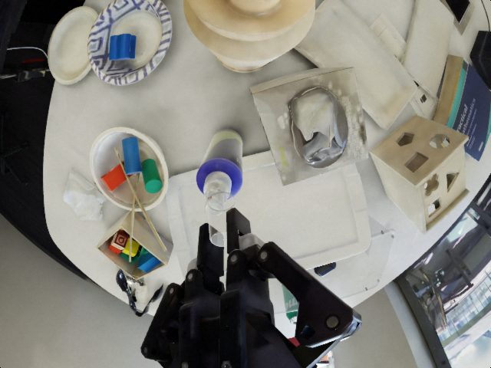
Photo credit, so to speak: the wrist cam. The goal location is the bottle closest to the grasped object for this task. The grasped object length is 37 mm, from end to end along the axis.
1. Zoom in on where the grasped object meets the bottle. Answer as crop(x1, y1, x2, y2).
crop(170, 150, 280, 260)
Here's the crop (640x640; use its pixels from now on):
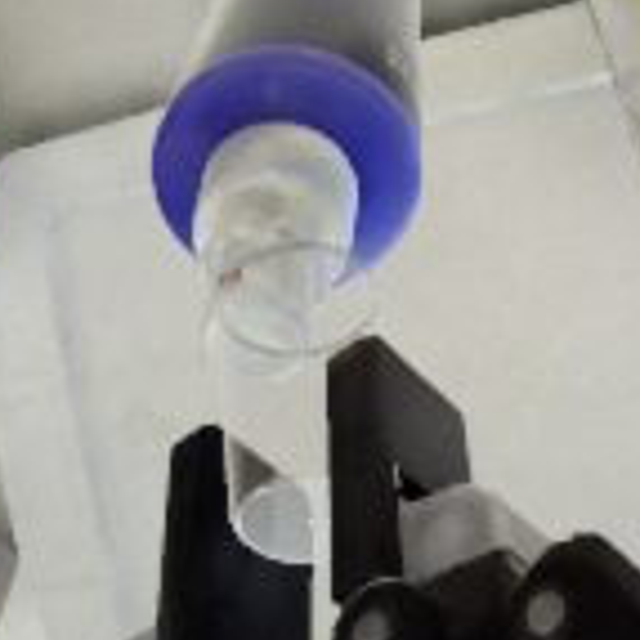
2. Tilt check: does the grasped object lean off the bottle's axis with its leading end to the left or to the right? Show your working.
Leading end at [298, 301]
30 mm back along its center line: [314, 476]
If it were straight, that would be at [277, 437]
The difference has a component of 43.7 px to the right
At about 8.22 px/mm, that's 43.7 / 8.22 = 5.3 mm
Its rear end leans asin(5.3 / 30) = 10° that way, so its leading end points to the left
Answer: left
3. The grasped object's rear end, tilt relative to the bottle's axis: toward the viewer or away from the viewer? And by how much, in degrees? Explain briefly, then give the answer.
If it were straight, the grasped object would be seen about 34° from end-on
It's seen about 46° from end-on
Its rear end leans 46 - 34 = 12° away from the viewer, so its leading end points toward the viewer
Answer: away, 12 degrees
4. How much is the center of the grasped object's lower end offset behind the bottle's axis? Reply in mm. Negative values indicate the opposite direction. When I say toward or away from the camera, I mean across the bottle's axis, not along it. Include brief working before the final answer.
Leading end at [298, 301], bottle at [253, 344]
Gap along the axis ≈ 4.5 mm
Pushed straight on, it lands at [300, 284]
Its miss has a component of 67.5 px toward the viewer
Scale that way ≈ 5.67 px/mm
Offset = 67.5 / 5.67 = 11.9 mm
Answer: -11.9
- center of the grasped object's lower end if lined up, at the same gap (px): [250, 361]
